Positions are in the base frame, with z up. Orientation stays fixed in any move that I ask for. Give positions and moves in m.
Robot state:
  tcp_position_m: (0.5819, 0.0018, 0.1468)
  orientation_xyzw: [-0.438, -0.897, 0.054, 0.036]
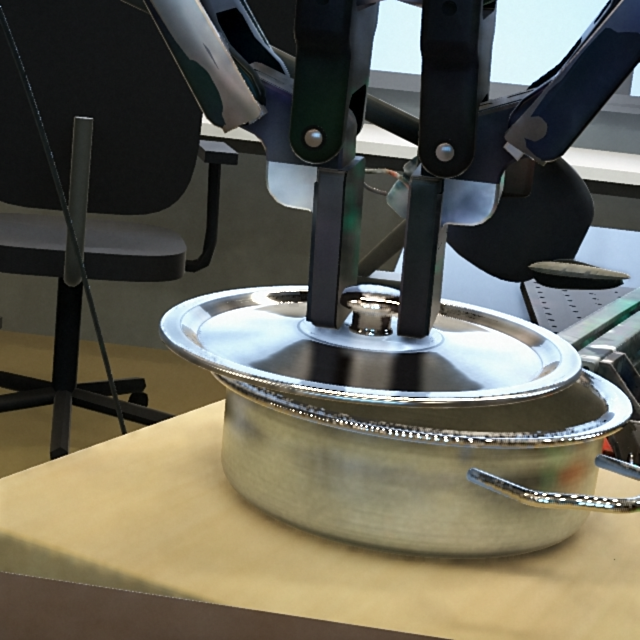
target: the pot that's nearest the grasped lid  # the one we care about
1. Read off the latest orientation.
[-0.438, -0.897, 0.054, 0.036]
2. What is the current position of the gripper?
(0.5819, 0.0018, 0.1468)
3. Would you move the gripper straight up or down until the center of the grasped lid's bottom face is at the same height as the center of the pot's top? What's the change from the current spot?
(0.0000, 0.0000, -0.0047)
